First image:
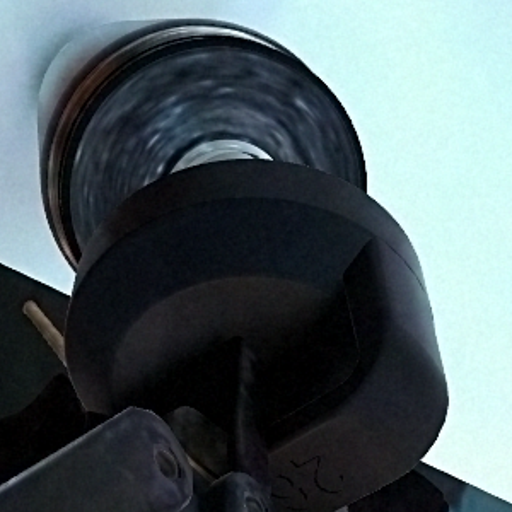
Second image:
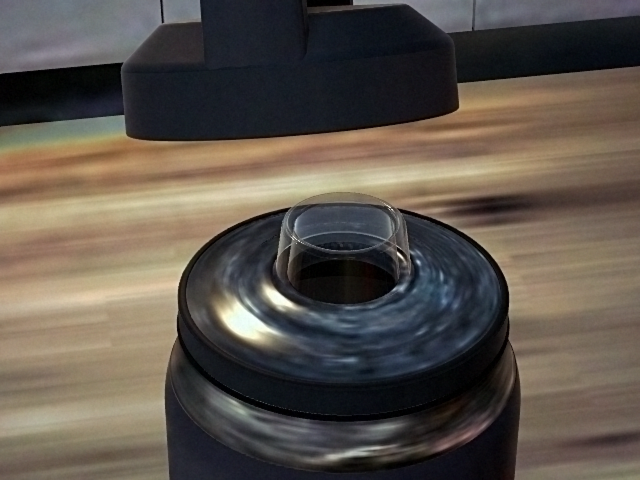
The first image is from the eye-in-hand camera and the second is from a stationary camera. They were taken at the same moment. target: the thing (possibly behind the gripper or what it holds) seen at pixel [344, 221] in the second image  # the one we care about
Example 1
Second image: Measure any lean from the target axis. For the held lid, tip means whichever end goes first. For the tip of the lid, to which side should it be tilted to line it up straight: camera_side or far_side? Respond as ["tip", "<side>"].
["tip", "far_side"]
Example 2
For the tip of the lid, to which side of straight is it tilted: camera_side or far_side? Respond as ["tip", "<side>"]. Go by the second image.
["tip", "camera_side"]
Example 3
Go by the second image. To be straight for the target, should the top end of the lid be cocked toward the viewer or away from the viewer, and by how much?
Toward the viewer, 23°
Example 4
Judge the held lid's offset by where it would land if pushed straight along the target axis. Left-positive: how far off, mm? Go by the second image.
11.6 mm
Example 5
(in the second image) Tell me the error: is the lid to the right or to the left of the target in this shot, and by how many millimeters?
To the left, 11.6 millimeters
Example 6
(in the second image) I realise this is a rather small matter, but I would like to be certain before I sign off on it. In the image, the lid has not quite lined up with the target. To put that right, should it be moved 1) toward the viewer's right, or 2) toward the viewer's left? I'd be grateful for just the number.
1
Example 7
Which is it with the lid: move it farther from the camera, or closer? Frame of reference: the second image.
Move it closer to the camera, 14.0 mm.
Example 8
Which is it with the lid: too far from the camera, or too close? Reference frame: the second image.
Too far from the camera, 14.0 mm.
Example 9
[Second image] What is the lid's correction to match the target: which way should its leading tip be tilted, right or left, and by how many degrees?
Left, 5 degrees
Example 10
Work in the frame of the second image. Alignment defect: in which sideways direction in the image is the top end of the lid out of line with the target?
Left
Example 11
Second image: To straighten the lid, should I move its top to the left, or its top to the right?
Top to the right
